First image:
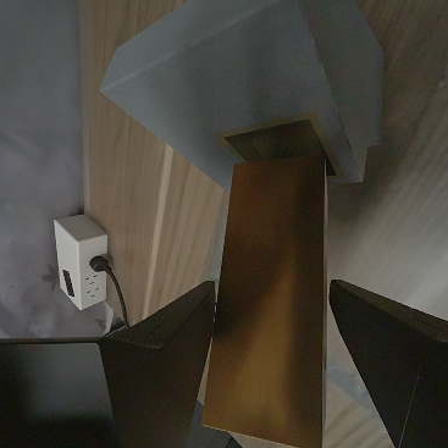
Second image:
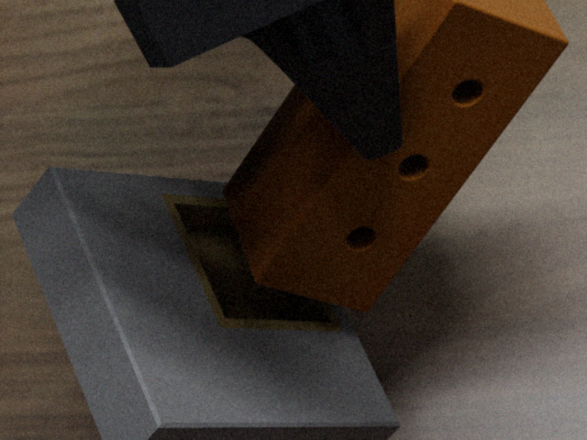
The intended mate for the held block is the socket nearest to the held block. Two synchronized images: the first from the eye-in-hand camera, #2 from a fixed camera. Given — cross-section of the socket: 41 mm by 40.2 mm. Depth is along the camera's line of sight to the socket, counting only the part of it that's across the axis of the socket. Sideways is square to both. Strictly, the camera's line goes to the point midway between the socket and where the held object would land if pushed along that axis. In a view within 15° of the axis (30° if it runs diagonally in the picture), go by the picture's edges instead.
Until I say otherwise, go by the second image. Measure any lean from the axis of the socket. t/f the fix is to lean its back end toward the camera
true

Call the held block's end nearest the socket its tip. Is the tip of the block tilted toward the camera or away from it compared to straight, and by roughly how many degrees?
Toward the camera, 5.7°

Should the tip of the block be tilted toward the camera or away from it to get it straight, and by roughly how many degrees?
Away from the camera, 5.7°

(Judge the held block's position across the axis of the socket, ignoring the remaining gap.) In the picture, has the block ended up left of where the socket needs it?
No

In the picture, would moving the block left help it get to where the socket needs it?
Yes

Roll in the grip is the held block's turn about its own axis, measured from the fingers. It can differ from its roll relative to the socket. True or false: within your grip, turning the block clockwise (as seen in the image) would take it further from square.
False

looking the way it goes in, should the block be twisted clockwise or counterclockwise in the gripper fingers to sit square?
clockwise

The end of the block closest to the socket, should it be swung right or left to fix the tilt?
It should be swung left.

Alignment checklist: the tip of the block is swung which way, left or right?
right

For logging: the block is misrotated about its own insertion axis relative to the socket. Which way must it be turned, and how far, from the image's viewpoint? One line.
counterclockwise 14.1 degrees

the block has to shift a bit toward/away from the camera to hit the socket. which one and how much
toward, 6.8 mm

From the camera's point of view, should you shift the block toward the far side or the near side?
The near side

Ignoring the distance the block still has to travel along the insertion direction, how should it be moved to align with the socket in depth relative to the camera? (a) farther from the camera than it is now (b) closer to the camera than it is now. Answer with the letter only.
b
